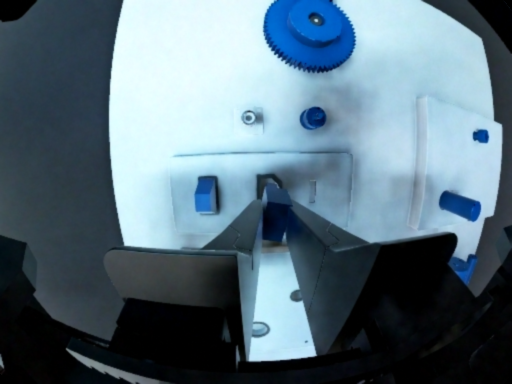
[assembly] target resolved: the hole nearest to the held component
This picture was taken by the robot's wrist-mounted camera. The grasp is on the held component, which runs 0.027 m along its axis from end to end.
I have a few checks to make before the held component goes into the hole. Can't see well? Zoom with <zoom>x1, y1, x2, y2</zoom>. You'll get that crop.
<zoom>220, 160, 320, 260</zoom>
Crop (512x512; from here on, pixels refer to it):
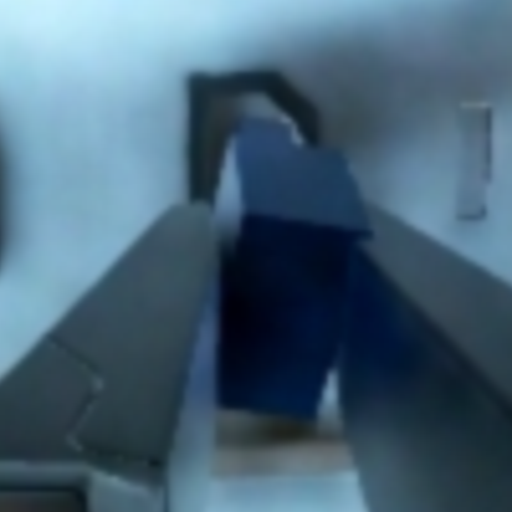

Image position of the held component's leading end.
(257, 187)

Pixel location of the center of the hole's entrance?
(253, 171)

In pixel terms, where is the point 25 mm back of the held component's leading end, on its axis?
(279, 312)

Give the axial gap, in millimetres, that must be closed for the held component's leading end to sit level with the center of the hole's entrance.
Hard to tell when looking along the axis: about 0 to 13 mm. A look from the side would settle it.

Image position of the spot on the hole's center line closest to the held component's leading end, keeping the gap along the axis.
(260, 189)

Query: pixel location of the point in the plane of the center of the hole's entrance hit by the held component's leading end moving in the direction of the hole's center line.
(250, 169)

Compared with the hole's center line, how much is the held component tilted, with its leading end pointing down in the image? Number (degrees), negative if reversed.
-13

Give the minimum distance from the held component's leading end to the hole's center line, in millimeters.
0.5 mm
